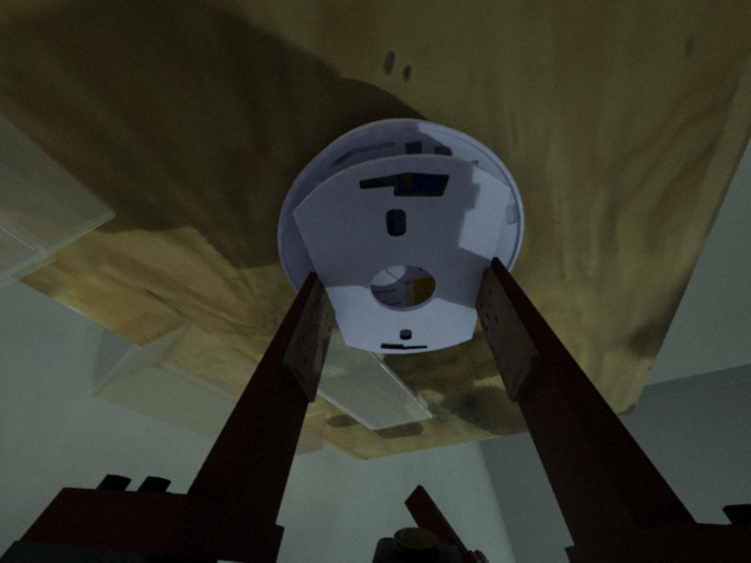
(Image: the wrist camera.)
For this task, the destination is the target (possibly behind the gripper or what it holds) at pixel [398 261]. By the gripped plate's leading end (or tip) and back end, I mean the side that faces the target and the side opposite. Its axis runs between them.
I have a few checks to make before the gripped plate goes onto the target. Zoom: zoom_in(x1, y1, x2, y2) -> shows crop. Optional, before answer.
zoom_in(230, 0, 650, 420)
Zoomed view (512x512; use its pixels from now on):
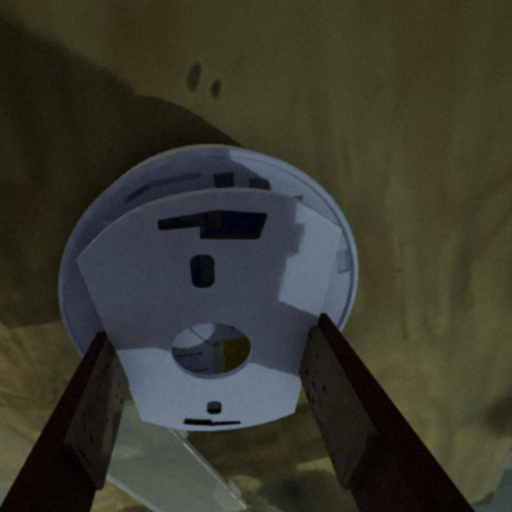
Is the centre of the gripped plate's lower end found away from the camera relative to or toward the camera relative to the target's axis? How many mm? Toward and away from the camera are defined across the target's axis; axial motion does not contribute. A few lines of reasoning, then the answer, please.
Leading end at (209, 349), target at (205, 318)
Gap along the axis ≈ 12.1 mm
Pushed straight on, it lands at (205, 327)
Its miss has a component of 9.5 px away from the camera
Scale that way ≈ 2.35 px/mm
Offset = 9.5 / 2.35 = 4.0 mm
Answer: Away, 4.0 mm
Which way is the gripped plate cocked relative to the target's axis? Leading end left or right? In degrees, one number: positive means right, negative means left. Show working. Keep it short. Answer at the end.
Leading end at (209, 349)
10 mm back along its center line: (210, 374)
If it were straight, that would be at (212, 371)
The difference has a component of 2.6 px left
At about 3.42 px/mm, that's 2.6 / 3.42 = 0.8 mm
Its back end leans asin(0.8 / 10) = 5° that way, so its leading end points right
Answer: 5
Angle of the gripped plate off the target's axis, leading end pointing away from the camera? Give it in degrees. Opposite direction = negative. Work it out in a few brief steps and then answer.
If it were straight, the gripped plate would be seen about 41° from end-on
It's seen about 46° from end-on
Its back end leans 46 - 41 = 5° away from the camera, so its leading end points toward the camera
Answer: -5
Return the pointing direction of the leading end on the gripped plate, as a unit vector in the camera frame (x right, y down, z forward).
[0.05, -0.70, 0.71]
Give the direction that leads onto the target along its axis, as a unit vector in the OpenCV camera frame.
[-0.01, -0.63, 0.78]
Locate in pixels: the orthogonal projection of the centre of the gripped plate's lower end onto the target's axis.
(208, 339)
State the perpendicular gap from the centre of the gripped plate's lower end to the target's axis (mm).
4.1 mm
